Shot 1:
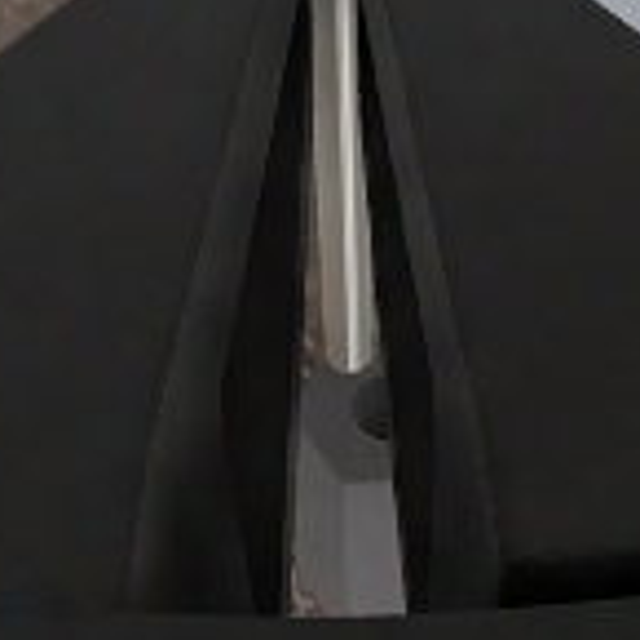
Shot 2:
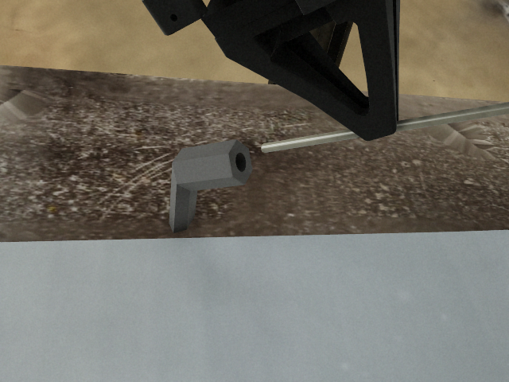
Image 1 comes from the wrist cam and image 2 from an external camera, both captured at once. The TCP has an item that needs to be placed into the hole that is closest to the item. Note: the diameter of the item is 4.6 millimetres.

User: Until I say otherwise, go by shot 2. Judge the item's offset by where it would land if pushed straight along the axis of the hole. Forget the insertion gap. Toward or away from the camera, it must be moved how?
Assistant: Toward the camera
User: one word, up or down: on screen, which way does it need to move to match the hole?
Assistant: down
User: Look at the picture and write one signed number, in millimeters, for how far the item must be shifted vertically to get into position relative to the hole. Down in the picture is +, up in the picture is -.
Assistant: +5.2 mm
